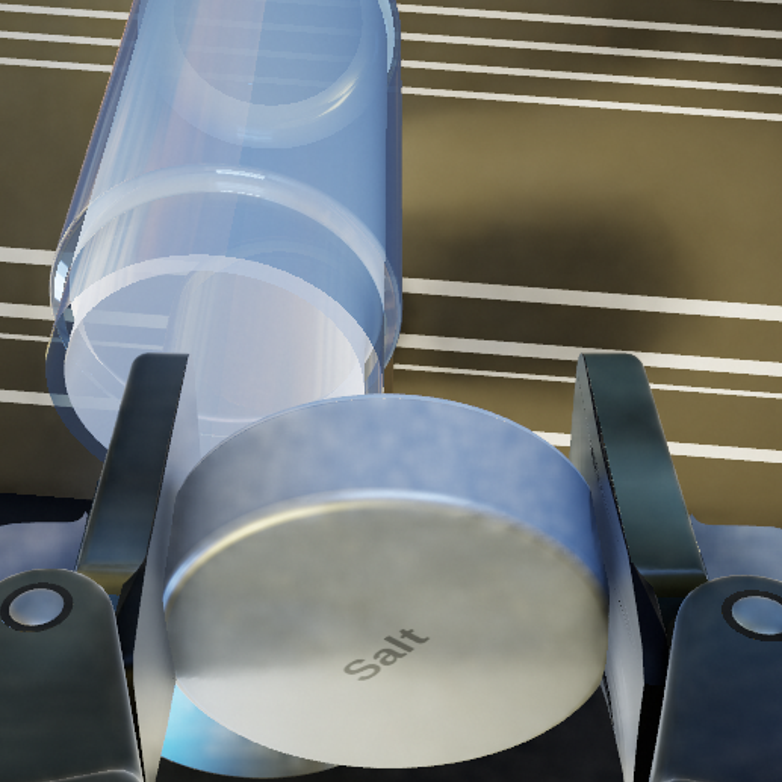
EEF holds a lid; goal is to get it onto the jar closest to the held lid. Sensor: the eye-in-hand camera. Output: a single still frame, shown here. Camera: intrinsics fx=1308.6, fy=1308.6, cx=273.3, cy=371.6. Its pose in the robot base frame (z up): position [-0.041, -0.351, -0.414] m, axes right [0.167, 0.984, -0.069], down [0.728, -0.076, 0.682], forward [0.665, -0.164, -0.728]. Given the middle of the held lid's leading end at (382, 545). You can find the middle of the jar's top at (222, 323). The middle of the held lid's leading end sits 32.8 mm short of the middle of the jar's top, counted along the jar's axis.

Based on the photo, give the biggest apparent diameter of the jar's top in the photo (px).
343

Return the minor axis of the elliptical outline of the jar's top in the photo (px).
257

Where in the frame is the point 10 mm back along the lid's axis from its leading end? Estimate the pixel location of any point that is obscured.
(383, 625)

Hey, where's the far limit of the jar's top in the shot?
(220, 443)

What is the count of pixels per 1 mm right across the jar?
8.2

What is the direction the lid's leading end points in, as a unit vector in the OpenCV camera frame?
[0.05, -0.68, 0.73]

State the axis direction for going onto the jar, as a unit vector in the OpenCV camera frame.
[0.07, -0.68, 0.73]

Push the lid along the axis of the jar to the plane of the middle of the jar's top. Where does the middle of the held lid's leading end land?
(384, 335)

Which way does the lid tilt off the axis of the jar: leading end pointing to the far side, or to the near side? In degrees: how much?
0°

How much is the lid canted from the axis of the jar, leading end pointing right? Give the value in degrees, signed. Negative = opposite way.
-1

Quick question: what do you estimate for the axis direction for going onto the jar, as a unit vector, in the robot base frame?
[0.00, 0.00, -1.00]

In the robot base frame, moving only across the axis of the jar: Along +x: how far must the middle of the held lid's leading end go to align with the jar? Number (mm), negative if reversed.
-3.9

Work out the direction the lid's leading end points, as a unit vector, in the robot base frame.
[-0.01, -0.02, -1.00]
